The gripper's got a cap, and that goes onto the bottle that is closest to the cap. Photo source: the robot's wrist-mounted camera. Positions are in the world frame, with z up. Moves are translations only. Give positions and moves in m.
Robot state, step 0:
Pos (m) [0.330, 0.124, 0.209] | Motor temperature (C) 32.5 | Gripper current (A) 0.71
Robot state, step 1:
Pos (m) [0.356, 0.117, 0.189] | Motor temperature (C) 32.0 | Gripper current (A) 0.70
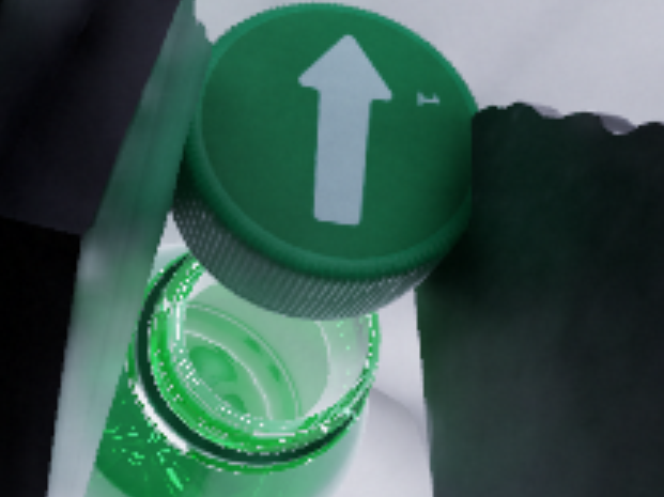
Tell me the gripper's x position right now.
0.356

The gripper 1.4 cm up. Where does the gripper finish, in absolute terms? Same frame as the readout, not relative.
[0.356, 0.117, 0.203]

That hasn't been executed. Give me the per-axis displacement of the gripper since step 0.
[0.026, -0.007, -0.020]
